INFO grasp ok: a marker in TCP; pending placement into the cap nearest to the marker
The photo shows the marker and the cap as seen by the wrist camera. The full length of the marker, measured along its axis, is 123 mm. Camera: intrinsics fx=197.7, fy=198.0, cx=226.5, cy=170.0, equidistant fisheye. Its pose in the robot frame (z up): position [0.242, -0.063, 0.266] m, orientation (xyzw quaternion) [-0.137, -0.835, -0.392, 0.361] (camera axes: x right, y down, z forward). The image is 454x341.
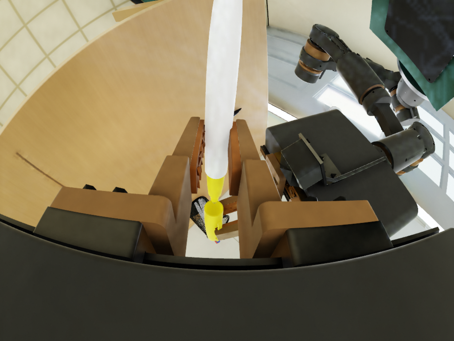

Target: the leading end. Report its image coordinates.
(214,203)
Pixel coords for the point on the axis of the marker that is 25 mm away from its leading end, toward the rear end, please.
(215,182)
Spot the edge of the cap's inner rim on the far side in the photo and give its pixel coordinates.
(213,200)
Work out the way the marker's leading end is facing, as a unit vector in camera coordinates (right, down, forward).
[-0.08, 0.63, 0.78]
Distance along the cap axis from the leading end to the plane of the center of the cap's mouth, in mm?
0.2 mm
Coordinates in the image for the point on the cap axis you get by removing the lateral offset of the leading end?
(213,208)
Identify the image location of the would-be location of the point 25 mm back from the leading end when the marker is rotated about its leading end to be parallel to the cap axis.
(214,181)
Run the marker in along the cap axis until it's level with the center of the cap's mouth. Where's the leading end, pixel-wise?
(214,203)
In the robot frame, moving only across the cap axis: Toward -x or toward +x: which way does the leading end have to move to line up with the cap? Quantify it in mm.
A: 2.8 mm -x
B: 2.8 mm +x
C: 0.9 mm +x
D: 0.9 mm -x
B
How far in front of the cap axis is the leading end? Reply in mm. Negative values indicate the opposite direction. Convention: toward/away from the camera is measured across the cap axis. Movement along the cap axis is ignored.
-3.7
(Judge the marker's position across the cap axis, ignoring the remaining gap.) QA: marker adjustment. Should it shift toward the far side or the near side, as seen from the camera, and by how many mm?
Near side, 3.7 mm
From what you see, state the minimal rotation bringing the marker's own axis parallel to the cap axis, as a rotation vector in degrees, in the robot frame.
[1, 0, 0]
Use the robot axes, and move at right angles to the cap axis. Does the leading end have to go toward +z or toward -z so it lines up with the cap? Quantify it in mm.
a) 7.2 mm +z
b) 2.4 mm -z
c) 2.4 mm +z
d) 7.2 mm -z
c
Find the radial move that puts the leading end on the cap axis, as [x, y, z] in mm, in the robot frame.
[2.8, 0.0, 2.4]
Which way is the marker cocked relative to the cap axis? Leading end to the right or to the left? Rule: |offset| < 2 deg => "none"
none
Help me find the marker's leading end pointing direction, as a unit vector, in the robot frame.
[-0.01, 1.00, -0.04]
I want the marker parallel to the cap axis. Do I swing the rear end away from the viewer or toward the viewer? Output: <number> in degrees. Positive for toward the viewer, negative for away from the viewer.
-1
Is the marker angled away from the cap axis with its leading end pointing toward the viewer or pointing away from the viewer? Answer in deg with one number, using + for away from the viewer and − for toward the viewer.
1
